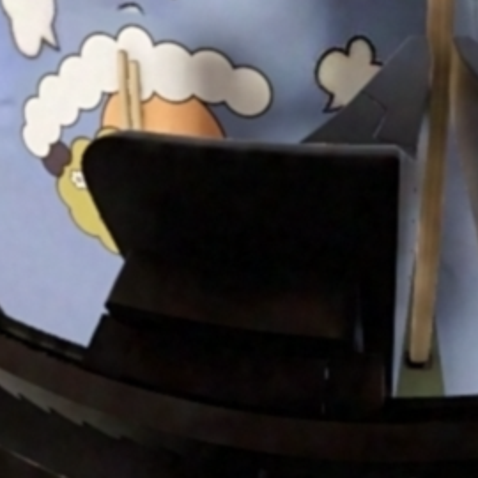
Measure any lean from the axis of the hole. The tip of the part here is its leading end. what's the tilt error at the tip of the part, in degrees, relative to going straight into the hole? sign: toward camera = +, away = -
-9°
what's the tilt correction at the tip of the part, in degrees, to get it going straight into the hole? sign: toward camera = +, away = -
+9°
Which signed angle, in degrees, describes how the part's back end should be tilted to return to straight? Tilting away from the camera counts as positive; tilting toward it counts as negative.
+9°
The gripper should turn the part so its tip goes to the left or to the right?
So the tip goes to the left.
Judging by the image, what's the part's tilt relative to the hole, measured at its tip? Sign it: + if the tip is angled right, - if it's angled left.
4°
